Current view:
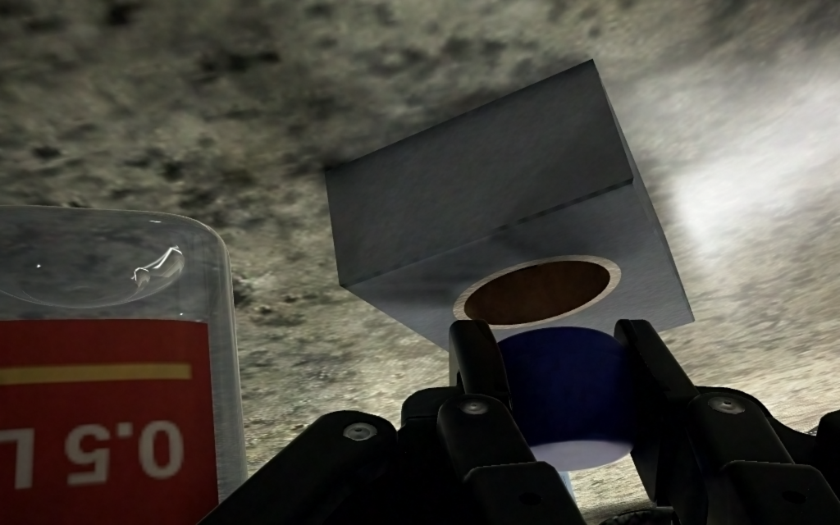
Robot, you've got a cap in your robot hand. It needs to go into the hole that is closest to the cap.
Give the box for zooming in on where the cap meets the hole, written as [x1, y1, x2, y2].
[330, 110, 680, 460]
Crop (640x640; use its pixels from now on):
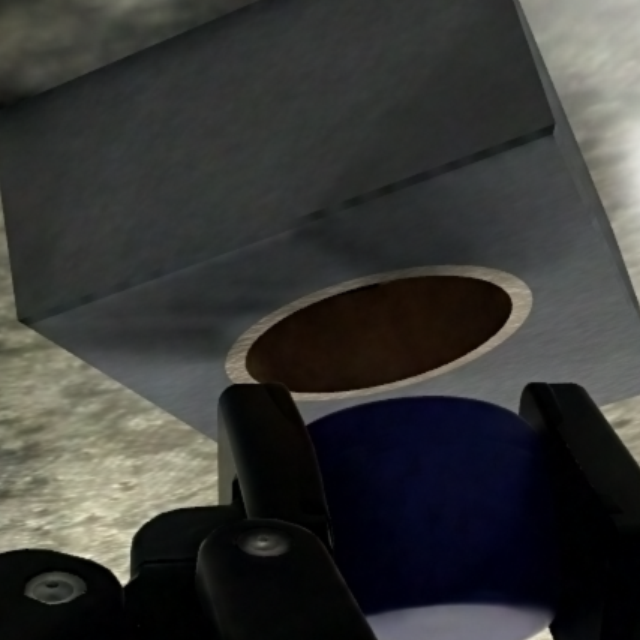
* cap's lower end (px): [404, 441]
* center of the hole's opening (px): [378, 339]
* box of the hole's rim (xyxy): [245, 275, 511, 393]
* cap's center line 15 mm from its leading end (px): [418, 566]
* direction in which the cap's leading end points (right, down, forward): [-0.02, -0.88, 0.47]
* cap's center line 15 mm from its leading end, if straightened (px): [436, 566]
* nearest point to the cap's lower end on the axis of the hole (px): [404, 441]
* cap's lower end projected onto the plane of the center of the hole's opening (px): [378, 339]

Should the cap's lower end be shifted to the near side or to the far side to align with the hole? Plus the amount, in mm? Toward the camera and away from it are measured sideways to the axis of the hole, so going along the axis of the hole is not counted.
0 mm

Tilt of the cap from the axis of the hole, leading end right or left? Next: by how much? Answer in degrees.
8° right

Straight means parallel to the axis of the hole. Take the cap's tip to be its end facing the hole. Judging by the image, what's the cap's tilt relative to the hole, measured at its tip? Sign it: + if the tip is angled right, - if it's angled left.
8°

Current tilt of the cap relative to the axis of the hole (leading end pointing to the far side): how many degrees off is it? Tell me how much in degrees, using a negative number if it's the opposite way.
+4

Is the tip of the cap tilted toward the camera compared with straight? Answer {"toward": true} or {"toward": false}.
{"toward": false}
